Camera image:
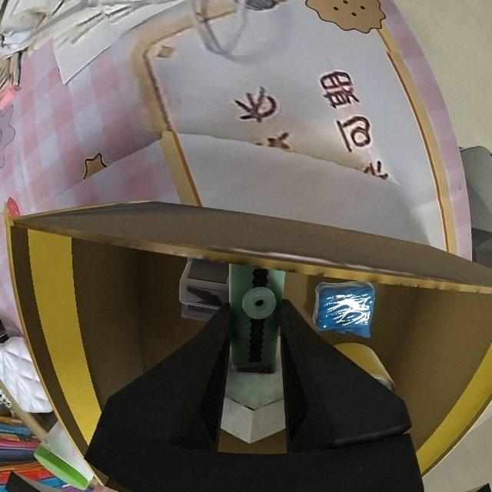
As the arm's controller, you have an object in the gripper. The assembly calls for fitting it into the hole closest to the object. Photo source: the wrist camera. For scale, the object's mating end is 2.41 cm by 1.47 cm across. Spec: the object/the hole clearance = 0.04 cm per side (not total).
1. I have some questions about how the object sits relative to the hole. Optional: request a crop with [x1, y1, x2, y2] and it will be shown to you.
[150, 250, 320, 420]
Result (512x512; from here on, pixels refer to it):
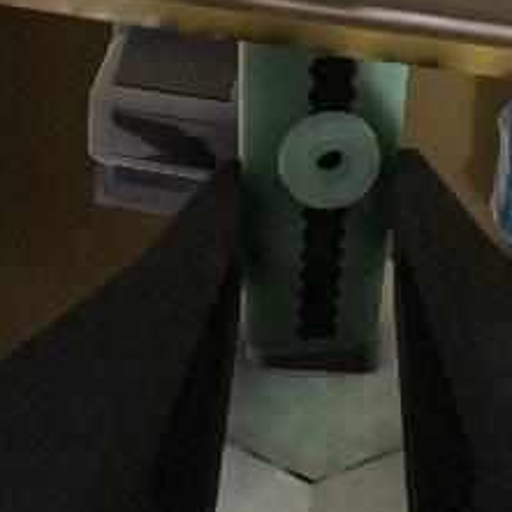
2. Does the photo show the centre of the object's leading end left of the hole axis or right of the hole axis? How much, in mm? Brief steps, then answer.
Leading end at (307, 336), hole at (315, 345)
Gap along the axis ≈ 2.0 mm
Pushed straight in, it lands at (306, 344)
Its miss has a component of 9.7 px left
Scale that way ≈ 5.52 px/mm
Offset = 9.7 / 5.52 = 1.8 mm
Answer: Left, 1.8 mm
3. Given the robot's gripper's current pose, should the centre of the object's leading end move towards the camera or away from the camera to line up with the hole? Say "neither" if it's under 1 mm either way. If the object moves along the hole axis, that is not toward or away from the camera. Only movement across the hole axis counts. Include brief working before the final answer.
Leading end at (307, 336), hole at (315, 345)
Gap along the axis ≈ 2.0 mm
Pushed straight in, it lands at (306, 344)
Its miss has a component of 1.2 px away from the camera
Scale that way ≈ 3.42 px/mm
Offset = 1.2 / 3.42 = 0.4 mm
Answer: neither
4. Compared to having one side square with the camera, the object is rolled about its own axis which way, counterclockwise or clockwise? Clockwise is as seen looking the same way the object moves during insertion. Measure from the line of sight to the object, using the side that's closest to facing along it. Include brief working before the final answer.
Across its leading end, its midline runs from (248, 340) to (363, 330)
Square to the camera, that would run from (248, 332) to (365, 338)
So it's rolled about 13° counterclockwise
Answer: Counterclockwise
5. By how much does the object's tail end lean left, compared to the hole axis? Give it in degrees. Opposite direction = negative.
0
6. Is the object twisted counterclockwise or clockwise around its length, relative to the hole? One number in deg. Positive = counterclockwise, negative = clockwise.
12
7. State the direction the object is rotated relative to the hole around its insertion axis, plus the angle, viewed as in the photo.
counterclockwise, 12°
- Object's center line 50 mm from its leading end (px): (321, 78)
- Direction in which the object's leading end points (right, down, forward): [-0.04, 0.98, 0.22]
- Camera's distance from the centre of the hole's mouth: 13.8 cm
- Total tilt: 0°
